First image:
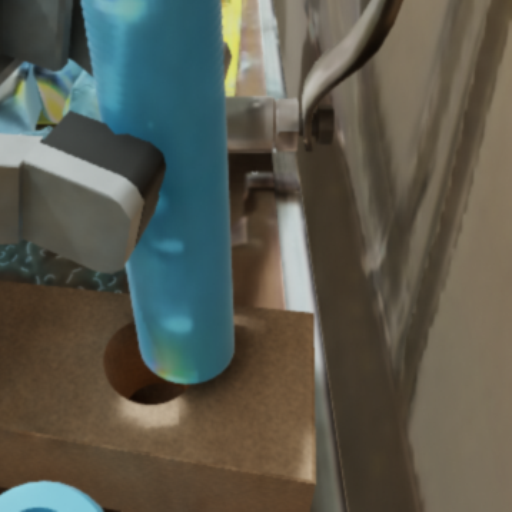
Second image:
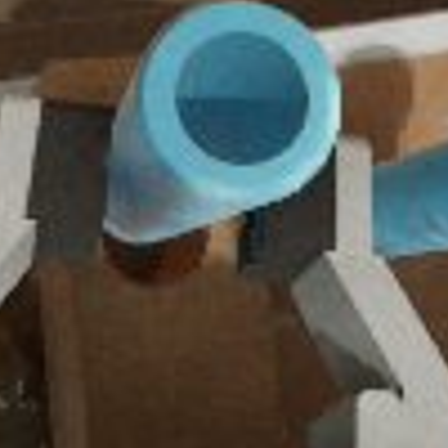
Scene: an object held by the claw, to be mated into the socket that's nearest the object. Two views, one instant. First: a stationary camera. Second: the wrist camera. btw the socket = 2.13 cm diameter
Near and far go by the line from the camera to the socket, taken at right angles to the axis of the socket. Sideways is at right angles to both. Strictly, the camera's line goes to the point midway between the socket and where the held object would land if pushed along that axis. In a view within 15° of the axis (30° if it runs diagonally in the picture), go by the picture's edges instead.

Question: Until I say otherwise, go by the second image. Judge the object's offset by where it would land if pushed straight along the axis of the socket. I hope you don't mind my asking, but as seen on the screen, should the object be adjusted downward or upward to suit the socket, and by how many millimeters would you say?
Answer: Downward, 9 mm
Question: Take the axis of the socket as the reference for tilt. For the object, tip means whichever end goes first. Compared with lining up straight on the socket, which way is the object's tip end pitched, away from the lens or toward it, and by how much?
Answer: Away from the lens, 8°
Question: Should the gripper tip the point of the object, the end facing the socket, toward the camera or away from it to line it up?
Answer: Toward the camera
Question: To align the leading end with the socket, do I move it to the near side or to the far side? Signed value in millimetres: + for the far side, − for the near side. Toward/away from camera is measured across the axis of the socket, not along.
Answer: 0
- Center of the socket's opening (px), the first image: [149, 359]
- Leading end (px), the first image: [186, 345]
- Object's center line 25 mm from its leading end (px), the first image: [178, 267]
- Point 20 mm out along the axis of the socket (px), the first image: [141, 312]
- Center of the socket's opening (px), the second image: [156, 231]
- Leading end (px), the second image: [142, 188]
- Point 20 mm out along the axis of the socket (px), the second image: [184, 220]
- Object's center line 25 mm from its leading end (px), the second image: [157, 174]
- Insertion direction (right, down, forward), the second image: [-0.36, 0.22, 0.91]
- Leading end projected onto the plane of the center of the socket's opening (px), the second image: [137, 191]
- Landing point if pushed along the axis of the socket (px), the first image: [187, 353]
